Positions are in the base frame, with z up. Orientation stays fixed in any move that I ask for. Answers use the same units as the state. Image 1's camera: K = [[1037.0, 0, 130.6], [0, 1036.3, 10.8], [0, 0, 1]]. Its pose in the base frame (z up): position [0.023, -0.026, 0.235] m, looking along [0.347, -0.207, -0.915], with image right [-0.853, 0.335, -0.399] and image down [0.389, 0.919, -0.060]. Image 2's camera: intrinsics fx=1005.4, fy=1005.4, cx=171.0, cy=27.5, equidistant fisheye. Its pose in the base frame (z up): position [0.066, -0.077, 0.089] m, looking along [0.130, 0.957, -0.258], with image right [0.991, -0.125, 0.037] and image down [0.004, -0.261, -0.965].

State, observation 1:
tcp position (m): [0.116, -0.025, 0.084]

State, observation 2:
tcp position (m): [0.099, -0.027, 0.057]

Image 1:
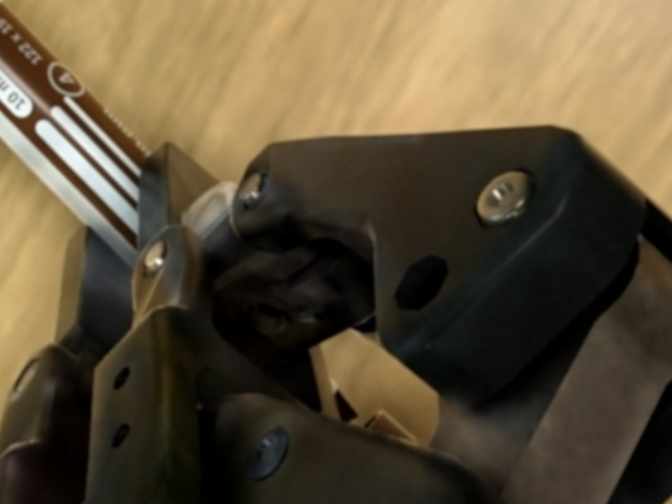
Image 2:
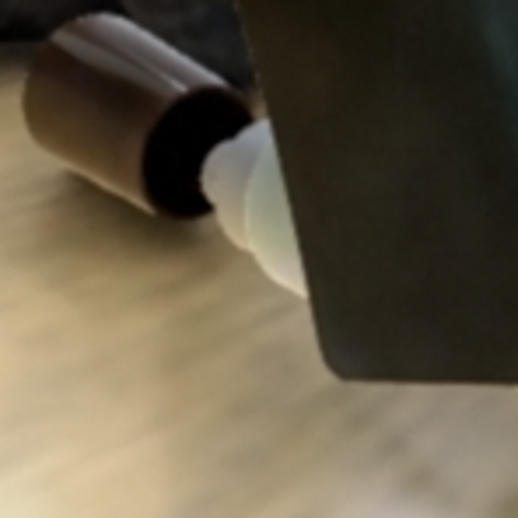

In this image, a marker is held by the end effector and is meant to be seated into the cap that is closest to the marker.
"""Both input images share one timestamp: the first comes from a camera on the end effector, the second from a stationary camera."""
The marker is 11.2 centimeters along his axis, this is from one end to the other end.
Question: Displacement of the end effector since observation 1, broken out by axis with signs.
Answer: [-0.017, -0.002, -0.027]
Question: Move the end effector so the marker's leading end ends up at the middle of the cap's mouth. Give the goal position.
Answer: [0.100, -0.024, 0.058]
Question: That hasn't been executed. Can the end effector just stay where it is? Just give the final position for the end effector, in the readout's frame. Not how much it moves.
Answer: [0.099, -0.027, 0.057]
